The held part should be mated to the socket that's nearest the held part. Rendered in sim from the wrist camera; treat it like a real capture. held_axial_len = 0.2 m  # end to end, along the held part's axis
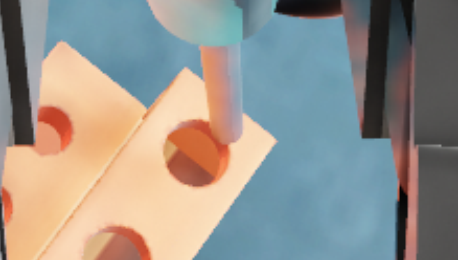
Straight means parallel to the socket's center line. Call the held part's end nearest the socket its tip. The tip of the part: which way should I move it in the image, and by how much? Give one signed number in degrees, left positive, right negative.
15°
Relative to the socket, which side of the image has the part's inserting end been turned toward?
Right
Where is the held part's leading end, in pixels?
(228, 139)
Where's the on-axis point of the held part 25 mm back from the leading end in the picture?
(225, 106)
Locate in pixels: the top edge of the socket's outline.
(196, 119)
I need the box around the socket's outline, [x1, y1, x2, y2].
[164, 119, 228, 186]
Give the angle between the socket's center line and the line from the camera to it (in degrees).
17
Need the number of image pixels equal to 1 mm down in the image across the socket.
5.4
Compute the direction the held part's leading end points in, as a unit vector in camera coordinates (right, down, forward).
[0.05, 0.39, 0.92]
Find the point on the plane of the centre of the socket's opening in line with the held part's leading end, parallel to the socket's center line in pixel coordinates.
(213, 151)
